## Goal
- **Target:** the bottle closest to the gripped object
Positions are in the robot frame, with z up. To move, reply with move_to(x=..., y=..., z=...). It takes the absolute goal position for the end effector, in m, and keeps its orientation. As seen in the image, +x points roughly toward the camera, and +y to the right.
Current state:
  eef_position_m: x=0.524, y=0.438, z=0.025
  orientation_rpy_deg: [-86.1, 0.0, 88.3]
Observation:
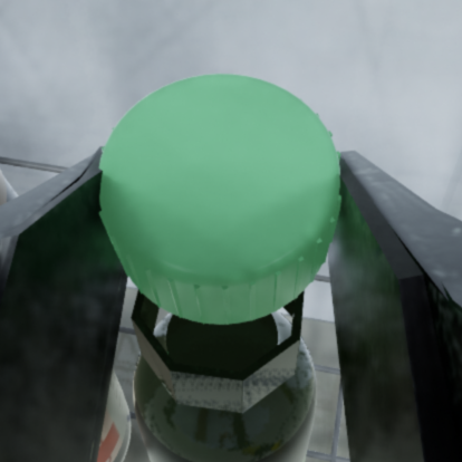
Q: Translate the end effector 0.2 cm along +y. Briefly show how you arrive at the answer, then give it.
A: Now at x=0.524, y=0.438, z=0.025
Move by x=0.000, y=0.002, z=0.000
x: 0.524 + 0.000 = 0.524
y: 0.438 + 0.002 = 0.440
z: 0.025 + 0.000 = 0.025
Final answer: move_to(x=0.524, y=0.440, z=0.025)
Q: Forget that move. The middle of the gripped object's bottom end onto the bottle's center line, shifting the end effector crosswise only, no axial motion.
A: move_to(x=0.532, y=0.437, z=0.025)
